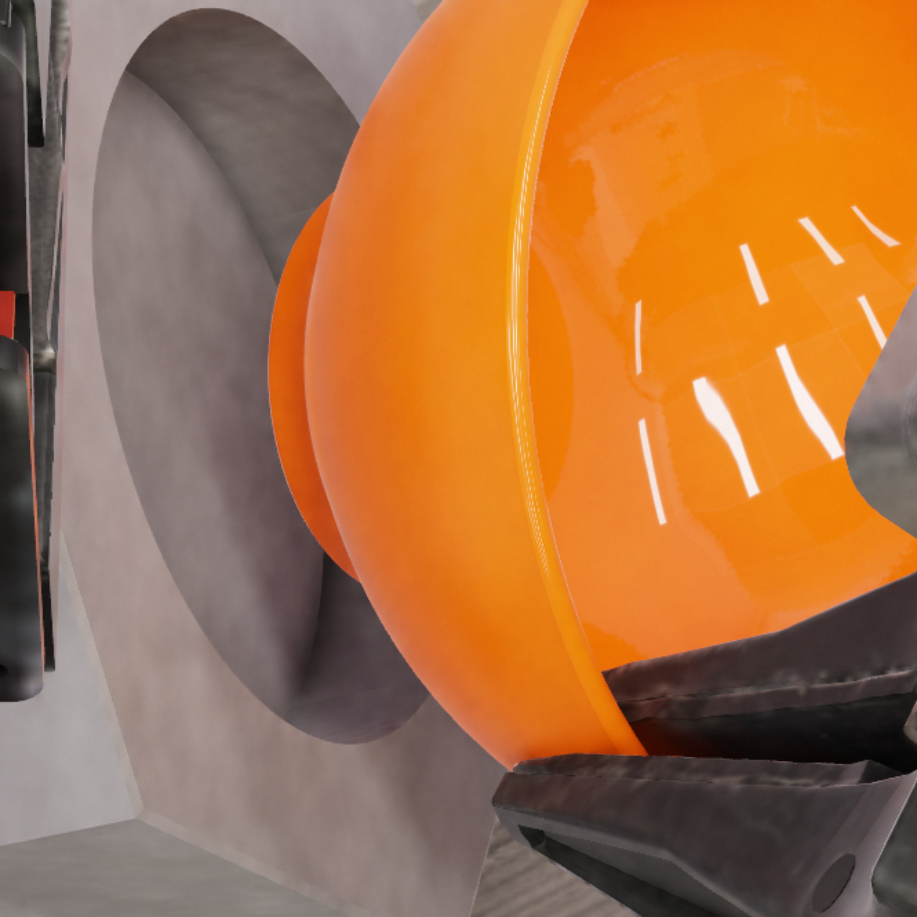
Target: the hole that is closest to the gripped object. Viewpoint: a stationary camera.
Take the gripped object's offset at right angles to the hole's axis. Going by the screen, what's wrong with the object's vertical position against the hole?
It's low

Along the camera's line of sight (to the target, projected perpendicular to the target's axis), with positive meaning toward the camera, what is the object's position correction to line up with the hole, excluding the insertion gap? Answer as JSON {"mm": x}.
{"mm": -4.6}

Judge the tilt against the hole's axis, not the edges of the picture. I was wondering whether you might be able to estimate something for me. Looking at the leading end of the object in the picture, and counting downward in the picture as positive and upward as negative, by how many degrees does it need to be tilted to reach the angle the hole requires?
+8°

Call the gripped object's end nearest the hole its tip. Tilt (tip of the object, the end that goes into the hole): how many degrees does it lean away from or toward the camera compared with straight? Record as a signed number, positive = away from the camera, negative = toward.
11°

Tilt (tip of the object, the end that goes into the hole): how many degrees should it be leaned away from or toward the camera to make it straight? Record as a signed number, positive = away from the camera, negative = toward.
-11°
